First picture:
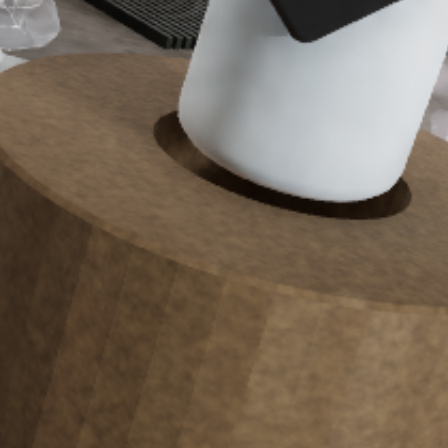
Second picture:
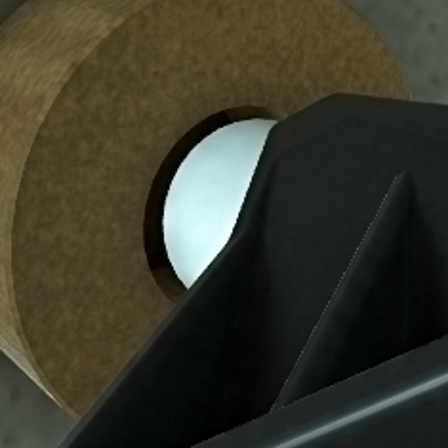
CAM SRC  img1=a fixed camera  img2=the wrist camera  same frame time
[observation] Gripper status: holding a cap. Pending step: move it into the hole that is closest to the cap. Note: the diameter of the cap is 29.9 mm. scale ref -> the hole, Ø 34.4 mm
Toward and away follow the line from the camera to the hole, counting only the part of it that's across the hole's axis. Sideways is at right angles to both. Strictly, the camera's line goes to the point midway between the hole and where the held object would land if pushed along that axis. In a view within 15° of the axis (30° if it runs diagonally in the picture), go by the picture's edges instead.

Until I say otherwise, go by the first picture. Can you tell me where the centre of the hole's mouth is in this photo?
(284, 160)

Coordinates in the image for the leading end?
(286, 150)

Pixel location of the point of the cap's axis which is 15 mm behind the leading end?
(322, 44)

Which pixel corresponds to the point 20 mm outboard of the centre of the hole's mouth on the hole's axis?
(328, 15)

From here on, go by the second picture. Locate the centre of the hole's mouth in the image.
(240, 213)

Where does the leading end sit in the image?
(244, 211)

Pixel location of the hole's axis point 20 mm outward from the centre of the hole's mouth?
(312, 246)

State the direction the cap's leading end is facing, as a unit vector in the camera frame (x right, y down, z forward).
[-0.51, -0.02, 0.86]

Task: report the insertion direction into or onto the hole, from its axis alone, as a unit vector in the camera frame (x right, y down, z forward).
[-0.56, -0.06, 0.83]

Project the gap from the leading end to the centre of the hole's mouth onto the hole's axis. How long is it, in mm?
1.6 mm

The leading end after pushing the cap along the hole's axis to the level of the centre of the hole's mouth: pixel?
(238, 208)

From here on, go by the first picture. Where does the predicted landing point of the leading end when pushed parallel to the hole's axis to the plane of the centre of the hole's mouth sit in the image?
(283, 161)

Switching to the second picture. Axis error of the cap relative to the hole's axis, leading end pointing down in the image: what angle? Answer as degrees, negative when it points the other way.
+0.6

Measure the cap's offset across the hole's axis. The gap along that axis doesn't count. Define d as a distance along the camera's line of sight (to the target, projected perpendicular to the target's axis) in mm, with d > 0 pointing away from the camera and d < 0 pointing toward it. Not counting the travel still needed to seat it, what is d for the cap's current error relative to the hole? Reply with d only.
-0.6

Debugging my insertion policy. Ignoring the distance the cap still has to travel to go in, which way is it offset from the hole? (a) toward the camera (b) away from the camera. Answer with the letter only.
a

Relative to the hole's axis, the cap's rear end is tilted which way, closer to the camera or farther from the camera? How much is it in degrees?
Closer, 4.2 degrees

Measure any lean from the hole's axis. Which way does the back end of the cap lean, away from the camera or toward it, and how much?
Toward the camera, 4.2 degrees.
